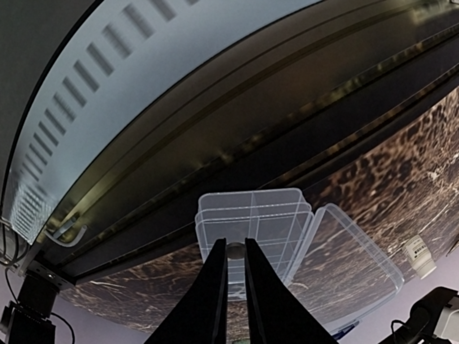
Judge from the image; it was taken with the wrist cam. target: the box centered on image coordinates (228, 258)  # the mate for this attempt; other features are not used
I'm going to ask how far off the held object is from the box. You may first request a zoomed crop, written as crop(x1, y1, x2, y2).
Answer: crop(150, 150, 290, 290)
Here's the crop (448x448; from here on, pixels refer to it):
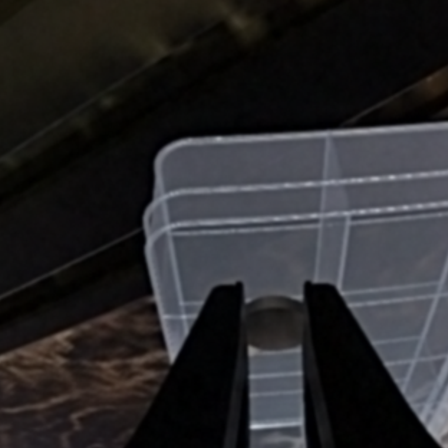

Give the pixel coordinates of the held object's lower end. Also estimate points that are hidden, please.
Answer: (274, 312)

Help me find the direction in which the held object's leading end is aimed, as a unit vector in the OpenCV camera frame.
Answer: [0.01, -0.51, 0.86]

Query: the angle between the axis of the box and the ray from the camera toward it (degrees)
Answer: 60

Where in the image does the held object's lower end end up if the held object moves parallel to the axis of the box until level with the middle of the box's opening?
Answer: (271, 287)

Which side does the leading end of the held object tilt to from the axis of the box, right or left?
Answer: Right

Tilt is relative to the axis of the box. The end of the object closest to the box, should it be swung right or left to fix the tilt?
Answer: It should be swung left.

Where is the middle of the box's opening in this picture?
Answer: (250, 347)

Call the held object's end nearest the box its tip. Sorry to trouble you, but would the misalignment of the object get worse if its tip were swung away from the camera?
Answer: Yes

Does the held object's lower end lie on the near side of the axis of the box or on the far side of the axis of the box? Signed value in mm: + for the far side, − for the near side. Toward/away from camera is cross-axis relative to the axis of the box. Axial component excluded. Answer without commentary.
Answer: -19.9

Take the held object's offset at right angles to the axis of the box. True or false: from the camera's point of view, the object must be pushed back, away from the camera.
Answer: True
